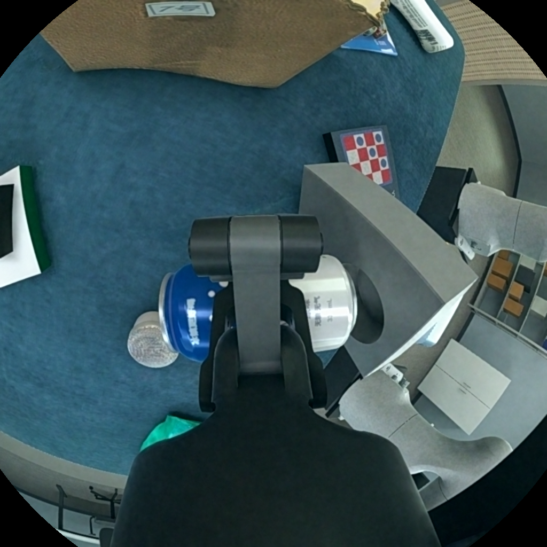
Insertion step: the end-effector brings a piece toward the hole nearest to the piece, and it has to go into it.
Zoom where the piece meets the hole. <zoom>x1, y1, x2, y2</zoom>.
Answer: <zoom>140, 120, 480, 460</zoom>
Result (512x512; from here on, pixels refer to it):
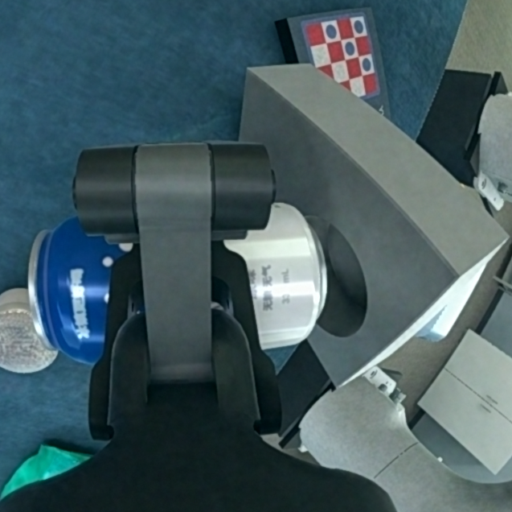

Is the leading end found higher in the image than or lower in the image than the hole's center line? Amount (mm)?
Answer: 6.7 mm higher

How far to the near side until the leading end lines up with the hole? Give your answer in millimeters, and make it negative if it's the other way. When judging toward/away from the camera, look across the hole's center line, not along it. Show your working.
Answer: Leading end at [302, 272], hole at [322, 278]
Gap along the axis ≈ 18.2 mm
Pushed straight in, it lands at [331, 259]
Its miss has a component of 15.5 px to the near side
Scale that way ≈ 1.07 px/mm
Offset = 15.5 / 1.07 = 14.5 mm
=> -14.5

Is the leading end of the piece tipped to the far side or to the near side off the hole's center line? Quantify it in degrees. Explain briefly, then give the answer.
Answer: If it were straight, the piece would be seen about 61° from end-on
It's seen about 66° from end-on
Its tail end leans 66 - 61 = 5° to the far side, so its leading end points to the near side
=> 5° to the near side

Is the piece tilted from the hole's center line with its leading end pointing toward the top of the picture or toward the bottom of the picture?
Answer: down
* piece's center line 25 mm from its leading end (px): [251, 277]
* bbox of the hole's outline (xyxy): [287, 215, 366, 337]
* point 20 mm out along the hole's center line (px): [291, 291]
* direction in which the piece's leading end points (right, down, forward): [0.99, -0.06, 0.14]
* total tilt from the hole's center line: 15°
